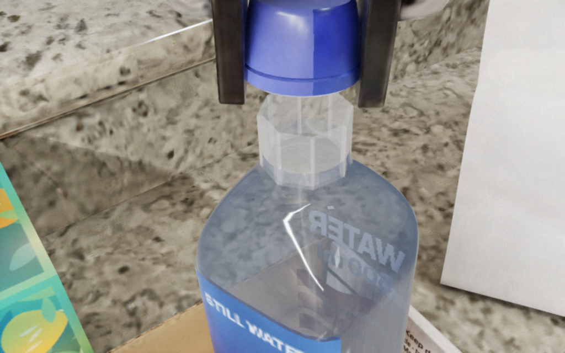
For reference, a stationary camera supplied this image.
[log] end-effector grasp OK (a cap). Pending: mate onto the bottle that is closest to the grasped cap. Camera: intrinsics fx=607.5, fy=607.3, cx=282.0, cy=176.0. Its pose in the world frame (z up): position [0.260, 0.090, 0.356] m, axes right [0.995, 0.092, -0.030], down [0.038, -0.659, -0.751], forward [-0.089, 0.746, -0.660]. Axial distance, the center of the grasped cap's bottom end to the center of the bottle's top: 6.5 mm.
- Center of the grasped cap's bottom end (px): (301, 75)
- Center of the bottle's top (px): (305, 110)
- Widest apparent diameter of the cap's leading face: 117 px
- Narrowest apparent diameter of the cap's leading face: 45 px
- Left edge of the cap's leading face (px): (242, 74)
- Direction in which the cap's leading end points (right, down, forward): [0.00, 0.85, 0.52]
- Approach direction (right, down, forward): [0.03, 0.75, 0.66]
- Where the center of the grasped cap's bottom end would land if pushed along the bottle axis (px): (301, 95)
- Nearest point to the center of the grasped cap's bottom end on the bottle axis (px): (305, 90)
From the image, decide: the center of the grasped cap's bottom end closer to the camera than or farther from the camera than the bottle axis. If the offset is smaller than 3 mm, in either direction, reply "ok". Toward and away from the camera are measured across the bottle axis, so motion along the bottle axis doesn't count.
Farther
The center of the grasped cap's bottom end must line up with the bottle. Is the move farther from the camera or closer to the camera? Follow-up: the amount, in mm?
Closer, 7 mm
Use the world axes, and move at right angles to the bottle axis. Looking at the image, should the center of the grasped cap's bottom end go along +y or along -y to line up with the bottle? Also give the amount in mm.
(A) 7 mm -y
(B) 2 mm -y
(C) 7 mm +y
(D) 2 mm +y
A
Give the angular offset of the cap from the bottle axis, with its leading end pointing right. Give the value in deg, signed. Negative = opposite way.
-2
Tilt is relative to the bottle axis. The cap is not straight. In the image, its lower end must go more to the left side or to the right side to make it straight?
right
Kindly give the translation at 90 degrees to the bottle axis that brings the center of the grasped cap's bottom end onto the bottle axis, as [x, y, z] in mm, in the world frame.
[1.6, -7.3, 0.0]
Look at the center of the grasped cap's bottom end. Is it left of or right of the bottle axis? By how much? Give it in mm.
Left, 1 mm
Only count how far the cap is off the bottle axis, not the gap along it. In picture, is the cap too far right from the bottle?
No
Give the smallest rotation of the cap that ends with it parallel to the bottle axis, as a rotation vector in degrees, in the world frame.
[10, -1, 0]
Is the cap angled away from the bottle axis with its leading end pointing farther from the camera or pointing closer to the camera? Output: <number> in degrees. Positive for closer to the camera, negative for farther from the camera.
10
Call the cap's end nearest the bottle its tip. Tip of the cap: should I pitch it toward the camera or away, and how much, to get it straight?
Away, 10°
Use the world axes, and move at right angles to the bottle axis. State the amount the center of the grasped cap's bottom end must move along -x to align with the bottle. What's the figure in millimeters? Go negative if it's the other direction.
-2
